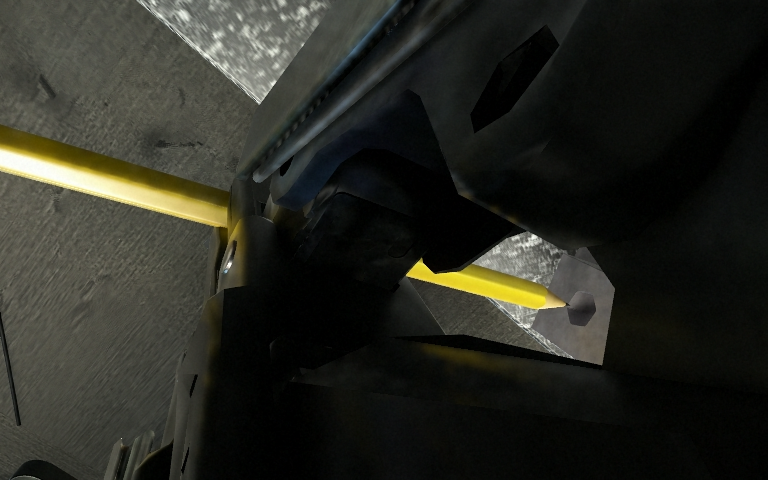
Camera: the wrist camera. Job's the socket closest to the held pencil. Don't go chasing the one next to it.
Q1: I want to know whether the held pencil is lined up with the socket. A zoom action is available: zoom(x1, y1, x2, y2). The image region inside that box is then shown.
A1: zoom(460, 220, 620, 380)
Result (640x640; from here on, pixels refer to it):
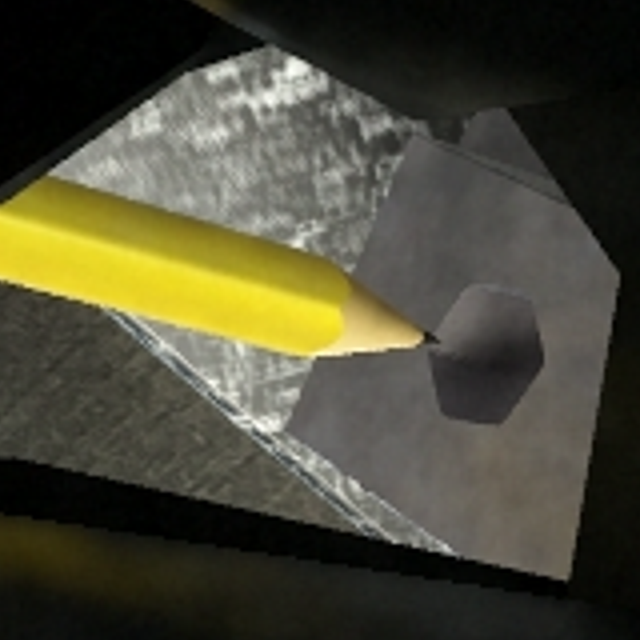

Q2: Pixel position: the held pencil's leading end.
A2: (440, 342)

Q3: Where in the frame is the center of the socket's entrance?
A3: (484, 353)

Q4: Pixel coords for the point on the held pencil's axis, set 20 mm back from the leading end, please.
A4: (261, 293)

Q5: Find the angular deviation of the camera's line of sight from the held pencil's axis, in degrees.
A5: 40

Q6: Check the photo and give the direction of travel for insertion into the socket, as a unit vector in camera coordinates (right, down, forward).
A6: [0.87, 0.27, 0.41]

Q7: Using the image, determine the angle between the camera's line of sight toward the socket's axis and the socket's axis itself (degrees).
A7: 45

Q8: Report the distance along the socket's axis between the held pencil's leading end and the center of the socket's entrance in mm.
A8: 2 mm

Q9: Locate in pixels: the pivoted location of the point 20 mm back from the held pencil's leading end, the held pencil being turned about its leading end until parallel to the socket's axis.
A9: (240, 282)

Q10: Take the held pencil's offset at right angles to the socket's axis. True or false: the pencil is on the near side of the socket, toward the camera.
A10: False

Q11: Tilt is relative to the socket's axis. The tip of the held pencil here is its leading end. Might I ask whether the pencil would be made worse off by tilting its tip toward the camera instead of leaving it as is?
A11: No
